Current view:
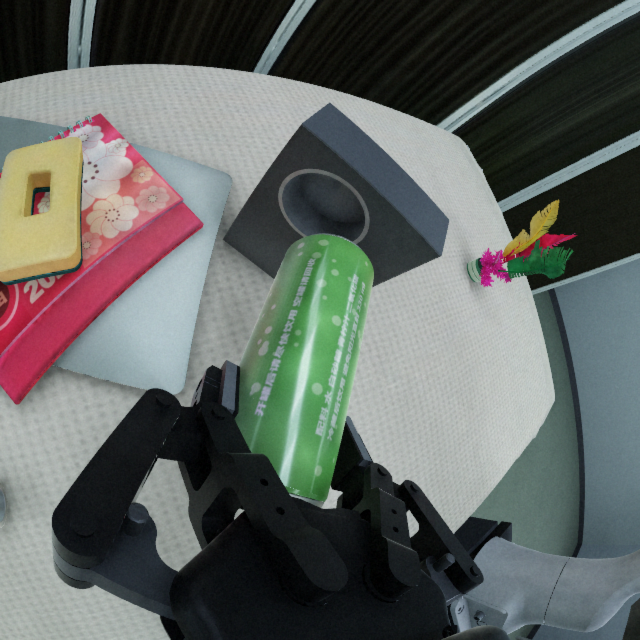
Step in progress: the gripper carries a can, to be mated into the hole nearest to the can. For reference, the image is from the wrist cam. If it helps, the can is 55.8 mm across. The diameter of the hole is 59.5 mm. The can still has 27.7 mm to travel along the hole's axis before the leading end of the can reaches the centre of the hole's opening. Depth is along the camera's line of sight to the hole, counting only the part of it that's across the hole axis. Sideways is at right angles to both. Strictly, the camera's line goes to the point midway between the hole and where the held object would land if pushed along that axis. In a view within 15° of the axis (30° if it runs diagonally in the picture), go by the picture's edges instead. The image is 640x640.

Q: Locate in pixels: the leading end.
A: [330, 262]

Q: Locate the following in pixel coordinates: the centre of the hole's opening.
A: [321, 211]

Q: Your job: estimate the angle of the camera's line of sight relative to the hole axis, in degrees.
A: 45°

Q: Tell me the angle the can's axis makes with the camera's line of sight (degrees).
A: 47°

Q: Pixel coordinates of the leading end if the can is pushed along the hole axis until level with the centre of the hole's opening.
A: [346, 234]

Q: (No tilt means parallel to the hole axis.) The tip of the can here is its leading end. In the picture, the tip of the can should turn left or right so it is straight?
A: right

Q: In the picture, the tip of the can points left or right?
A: left

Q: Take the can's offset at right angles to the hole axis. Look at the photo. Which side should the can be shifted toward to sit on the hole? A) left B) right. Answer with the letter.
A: A

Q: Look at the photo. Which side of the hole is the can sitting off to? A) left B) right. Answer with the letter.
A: B

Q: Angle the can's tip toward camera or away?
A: toward

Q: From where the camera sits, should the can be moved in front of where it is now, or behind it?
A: in front
